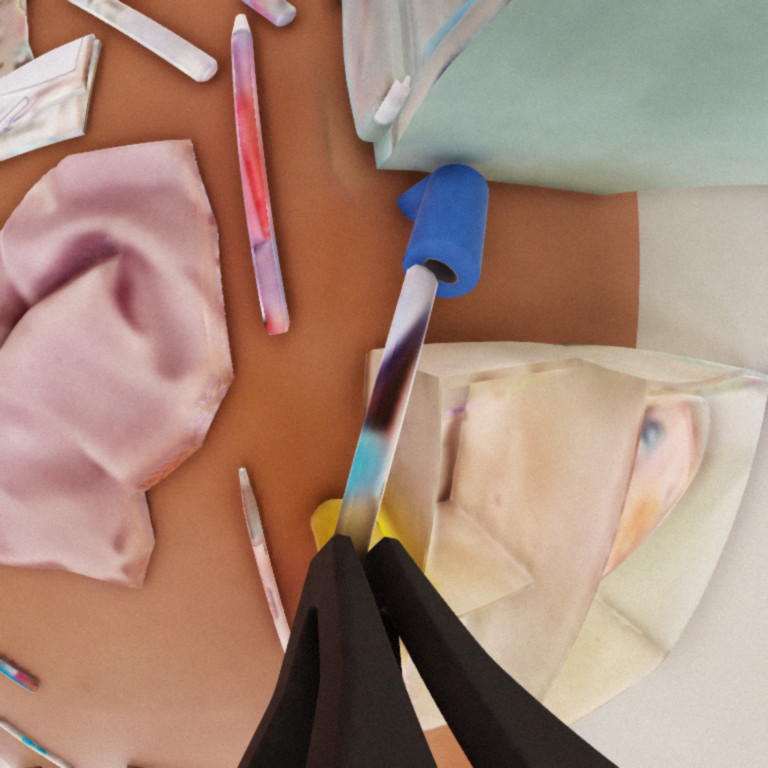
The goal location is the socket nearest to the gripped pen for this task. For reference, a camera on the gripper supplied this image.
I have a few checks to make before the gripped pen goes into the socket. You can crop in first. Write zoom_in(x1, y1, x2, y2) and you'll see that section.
zoom_in(350, 230, 500, 380)
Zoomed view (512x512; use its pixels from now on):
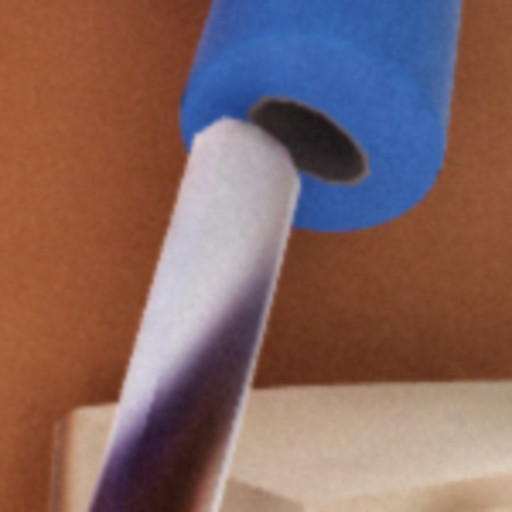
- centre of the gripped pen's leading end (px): (254,137)
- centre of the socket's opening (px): (309,141)
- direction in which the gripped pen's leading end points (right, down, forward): [0.26, -0.94, 0.22]
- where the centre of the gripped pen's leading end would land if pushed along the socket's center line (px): (258,124)
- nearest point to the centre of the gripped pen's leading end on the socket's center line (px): (307,155)
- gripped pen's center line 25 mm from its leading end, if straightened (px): (184,407)
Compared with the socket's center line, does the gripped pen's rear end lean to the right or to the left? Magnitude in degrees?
left, 0.5°
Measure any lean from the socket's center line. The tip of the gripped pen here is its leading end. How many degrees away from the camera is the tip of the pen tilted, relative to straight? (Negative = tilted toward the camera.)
-14.8°
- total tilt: 14.8°
